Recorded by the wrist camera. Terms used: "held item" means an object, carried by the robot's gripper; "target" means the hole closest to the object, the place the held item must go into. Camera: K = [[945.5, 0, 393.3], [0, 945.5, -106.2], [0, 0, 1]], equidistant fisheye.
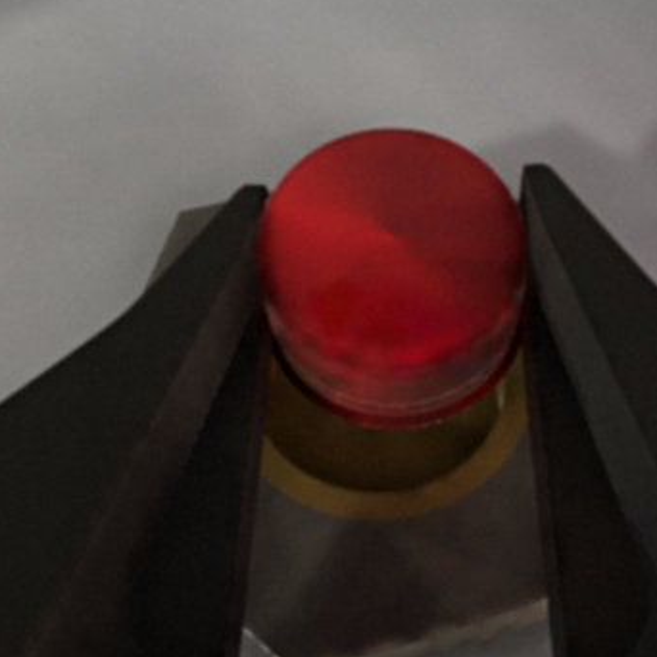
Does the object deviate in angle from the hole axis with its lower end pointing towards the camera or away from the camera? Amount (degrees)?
away, 9°
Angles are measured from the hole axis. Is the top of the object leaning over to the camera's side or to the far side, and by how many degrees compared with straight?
To the camera's side, 9 degrees.
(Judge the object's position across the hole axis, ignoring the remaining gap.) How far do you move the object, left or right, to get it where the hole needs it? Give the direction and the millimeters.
3 mm left
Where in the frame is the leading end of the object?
(395, 307)
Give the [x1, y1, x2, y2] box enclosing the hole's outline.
[252, 274, 504, 492]
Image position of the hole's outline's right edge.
(503, 365)
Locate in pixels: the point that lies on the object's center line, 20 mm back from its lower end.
(392, 240)
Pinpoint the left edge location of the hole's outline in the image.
(251, 383)
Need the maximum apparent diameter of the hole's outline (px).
253 px
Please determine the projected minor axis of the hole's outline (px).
217 px
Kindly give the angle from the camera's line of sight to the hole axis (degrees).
26°
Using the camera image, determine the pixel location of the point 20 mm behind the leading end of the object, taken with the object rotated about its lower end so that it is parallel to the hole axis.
(390, 217)
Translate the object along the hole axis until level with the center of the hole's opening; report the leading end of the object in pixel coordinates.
(399, 376)
